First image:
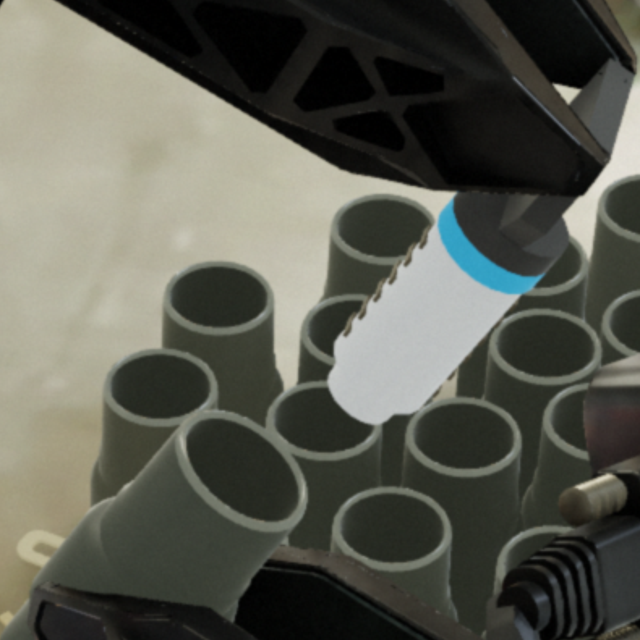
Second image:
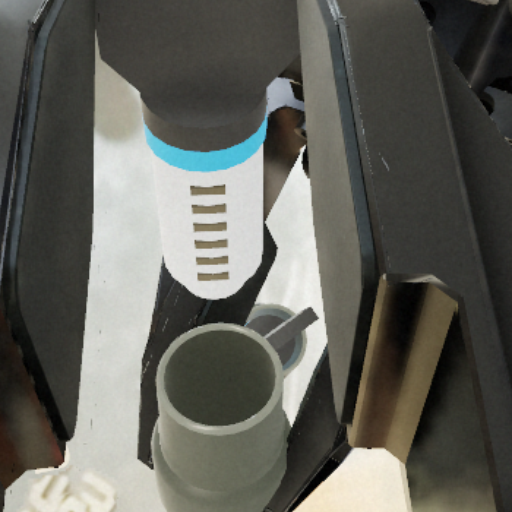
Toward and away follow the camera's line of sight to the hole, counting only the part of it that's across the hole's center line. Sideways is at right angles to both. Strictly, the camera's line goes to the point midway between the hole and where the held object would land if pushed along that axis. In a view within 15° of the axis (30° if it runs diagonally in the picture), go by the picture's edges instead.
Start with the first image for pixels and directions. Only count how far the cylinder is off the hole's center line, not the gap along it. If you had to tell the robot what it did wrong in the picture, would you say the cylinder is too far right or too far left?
I'd say it's too far right.
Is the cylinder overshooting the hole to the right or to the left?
right
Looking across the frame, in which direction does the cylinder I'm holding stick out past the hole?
To the right.
